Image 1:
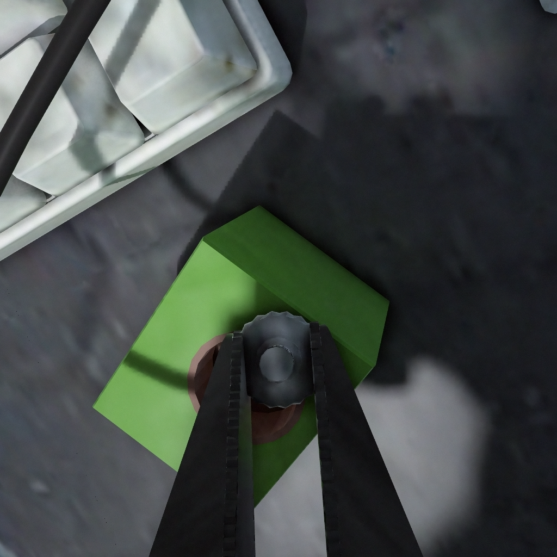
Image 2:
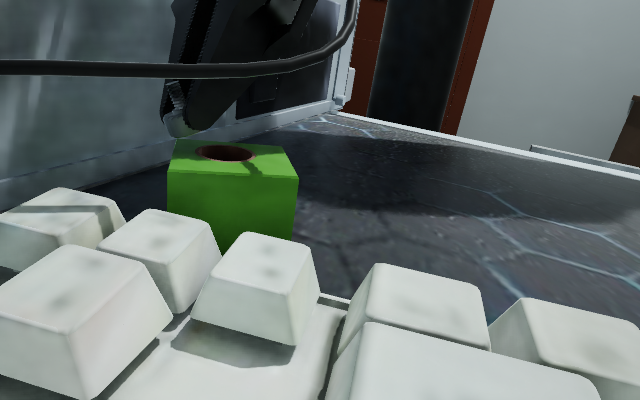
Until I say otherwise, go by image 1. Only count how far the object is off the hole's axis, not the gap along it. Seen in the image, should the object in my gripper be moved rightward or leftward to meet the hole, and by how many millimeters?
Leftward, 6.0 mm

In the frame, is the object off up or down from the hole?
up

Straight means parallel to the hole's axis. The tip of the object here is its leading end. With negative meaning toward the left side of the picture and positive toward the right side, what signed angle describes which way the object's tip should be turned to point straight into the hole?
+11°

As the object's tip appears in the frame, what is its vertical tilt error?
Tip tilted down
